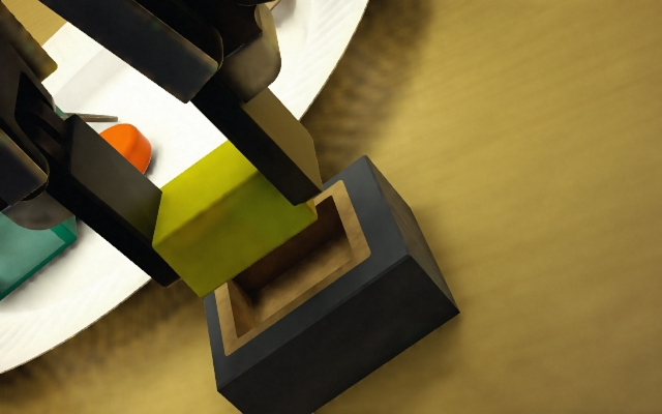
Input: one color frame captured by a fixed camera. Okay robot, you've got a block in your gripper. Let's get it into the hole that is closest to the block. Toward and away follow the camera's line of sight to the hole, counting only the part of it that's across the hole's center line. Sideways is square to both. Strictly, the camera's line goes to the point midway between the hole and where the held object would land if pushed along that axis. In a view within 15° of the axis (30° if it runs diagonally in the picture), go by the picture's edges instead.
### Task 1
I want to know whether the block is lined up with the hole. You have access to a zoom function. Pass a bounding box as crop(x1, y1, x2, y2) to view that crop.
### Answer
crop(130, 90, 430, 390)
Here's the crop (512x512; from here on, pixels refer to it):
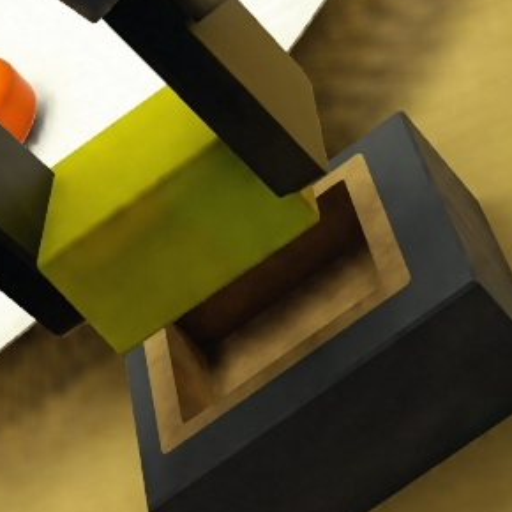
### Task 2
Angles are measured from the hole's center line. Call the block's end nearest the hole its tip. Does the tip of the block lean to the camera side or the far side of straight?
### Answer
It leans to the camera side, by 5.5°.
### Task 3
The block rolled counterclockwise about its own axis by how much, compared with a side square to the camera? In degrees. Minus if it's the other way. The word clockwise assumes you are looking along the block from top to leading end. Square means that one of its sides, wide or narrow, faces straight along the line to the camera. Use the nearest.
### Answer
-15.8
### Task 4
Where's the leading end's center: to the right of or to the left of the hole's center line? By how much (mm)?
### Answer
0 mm
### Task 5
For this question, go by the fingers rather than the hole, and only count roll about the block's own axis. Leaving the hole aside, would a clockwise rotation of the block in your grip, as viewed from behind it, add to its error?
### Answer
No
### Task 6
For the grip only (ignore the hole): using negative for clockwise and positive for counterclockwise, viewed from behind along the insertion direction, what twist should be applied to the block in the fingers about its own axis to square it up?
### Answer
-6.0°
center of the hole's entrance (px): [265, 297]
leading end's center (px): [215, 242]
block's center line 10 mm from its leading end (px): [168, 188]
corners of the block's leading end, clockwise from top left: [119, 260], [303, 132], [323, 221], [121, 360]
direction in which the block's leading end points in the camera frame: [0.58, 0.70, 0.43]
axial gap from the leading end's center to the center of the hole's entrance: 11 mm
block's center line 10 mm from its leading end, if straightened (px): [168, 193]
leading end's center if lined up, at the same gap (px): [215, 244]
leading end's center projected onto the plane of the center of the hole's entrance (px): [266, 294]
